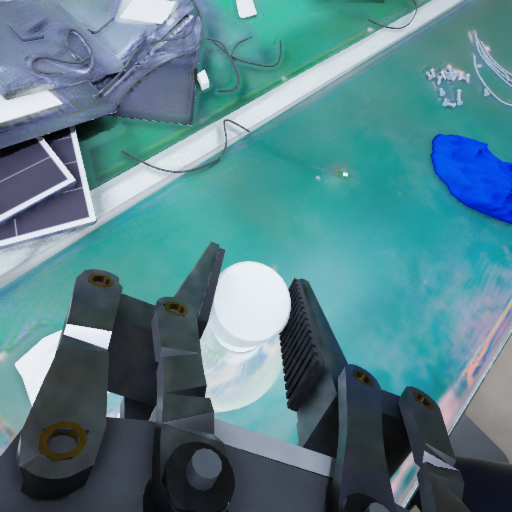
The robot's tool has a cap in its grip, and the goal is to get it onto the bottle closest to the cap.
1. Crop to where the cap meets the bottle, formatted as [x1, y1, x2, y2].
[170, 210, 330, 370]
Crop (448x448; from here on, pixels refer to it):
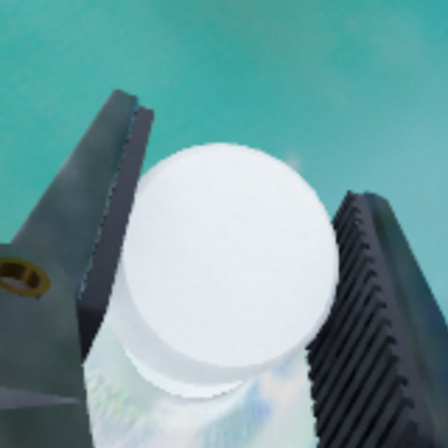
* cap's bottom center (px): (205, 272)
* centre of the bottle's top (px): (195, 320)
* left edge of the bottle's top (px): (119, 317)
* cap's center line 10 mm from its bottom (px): (220, 262)
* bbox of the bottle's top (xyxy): [120, 248, 270, 398]
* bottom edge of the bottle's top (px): (194, 398)
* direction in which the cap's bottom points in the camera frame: [-0.26, 0.29, 0.92]
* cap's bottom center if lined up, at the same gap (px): (222, 265)
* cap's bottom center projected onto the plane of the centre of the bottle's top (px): (181, 326)

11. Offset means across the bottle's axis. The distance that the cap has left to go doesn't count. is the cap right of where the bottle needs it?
no

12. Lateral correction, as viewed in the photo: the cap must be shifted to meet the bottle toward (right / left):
Right

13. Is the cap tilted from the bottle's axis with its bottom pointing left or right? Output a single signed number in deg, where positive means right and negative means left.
-6

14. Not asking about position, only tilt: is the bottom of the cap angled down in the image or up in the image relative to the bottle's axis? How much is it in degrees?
7° up

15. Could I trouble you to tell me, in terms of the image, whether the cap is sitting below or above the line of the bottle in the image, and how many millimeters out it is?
Below, 1.3 mm

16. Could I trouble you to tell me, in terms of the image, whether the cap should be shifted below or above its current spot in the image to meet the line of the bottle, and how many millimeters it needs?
Above, 1.3 mm
